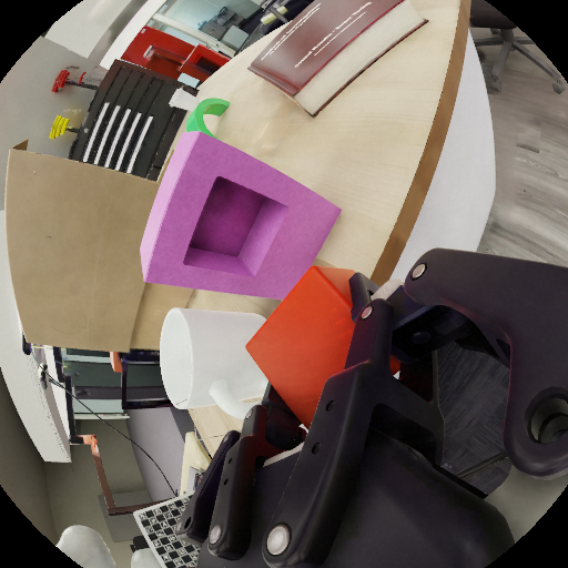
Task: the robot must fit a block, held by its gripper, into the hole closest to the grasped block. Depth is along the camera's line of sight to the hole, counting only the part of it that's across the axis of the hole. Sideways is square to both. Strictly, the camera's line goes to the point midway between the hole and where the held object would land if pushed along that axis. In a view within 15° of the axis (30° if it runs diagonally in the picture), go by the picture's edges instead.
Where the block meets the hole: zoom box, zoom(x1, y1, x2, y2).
zoom(130, 110, 390, 370)
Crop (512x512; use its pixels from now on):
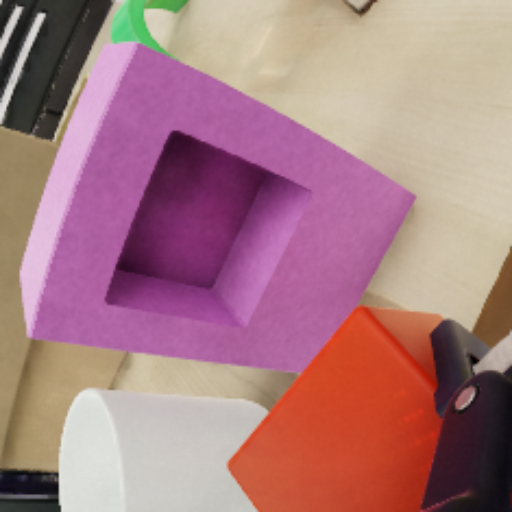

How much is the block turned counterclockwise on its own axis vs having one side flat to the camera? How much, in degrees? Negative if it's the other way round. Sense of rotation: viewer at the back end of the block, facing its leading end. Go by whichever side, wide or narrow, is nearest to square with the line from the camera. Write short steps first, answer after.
Across its leading end, its midline runs from (284, 443) to (404, 306)
Square to the camera, that would run from (264, 445) to (414, 315)
So it's rolled about 25° counterclockwise
Answer: 25

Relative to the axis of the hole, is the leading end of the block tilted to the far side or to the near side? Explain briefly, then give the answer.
If it were straight, the block would be seen about 56° from end-on
It's seen about 73° from end-on
Its back end leans 73 - 56 = 17° to the far side, so its leading end points to the near side
Answer: near side

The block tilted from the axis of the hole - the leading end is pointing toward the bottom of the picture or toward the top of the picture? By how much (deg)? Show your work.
Leading end at (339, 381)
30 mm back along its center line: (416, 469)
If it were straight, that would be at (417, 458)
The difference has a component of 9.2 px toward the bottom of the picture
At about 4.3 px/mm, that's 9.2 / 4.3 = 2.1 mm
Its back end leans asin(2.1 / 30) = 4° that way, so its leading end points toward the top of the picture
Answer: up, 4°

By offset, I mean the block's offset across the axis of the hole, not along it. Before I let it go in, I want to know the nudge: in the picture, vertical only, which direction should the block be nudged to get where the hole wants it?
Up

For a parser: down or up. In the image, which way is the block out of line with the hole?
down

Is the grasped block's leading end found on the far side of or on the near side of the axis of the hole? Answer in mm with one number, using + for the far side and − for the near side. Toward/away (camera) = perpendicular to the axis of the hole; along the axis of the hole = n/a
20.8

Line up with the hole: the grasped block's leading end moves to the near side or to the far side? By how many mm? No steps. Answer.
near side, 20.8 mm

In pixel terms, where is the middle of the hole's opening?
(212, 242)

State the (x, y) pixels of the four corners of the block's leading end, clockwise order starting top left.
(354, 298), (437, 310), (330, 428), (220, 463)

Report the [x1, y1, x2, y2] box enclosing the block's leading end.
[220, 298, 437, 463]

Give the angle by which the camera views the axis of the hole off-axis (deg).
33°

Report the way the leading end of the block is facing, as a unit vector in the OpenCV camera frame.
[-0.60, -0.70, 0.39]

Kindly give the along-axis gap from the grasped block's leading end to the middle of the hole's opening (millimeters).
55.1 mm

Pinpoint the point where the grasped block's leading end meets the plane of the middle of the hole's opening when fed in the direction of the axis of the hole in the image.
(243, 284)

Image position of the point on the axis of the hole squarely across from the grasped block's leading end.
(310, 335)
